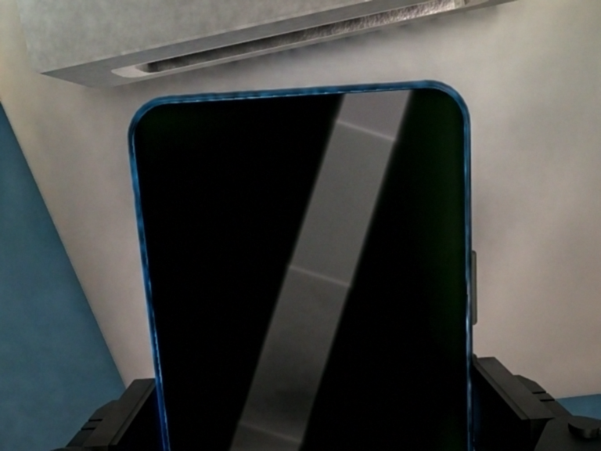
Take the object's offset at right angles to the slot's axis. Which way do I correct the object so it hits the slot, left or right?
right
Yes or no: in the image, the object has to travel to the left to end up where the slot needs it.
No
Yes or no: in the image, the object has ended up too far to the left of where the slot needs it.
Yes
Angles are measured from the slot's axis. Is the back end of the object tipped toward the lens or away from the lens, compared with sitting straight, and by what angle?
Away from the lens, 3.4°
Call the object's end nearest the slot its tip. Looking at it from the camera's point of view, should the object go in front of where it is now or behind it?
behind
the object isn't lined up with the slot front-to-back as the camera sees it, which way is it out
forward, toward the camera
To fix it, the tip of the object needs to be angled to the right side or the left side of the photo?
It needs to be angled to the left side.
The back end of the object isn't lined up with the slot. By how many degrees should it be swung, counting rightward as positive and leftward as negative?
+6.9°
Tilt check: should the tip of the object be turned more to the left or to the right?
left
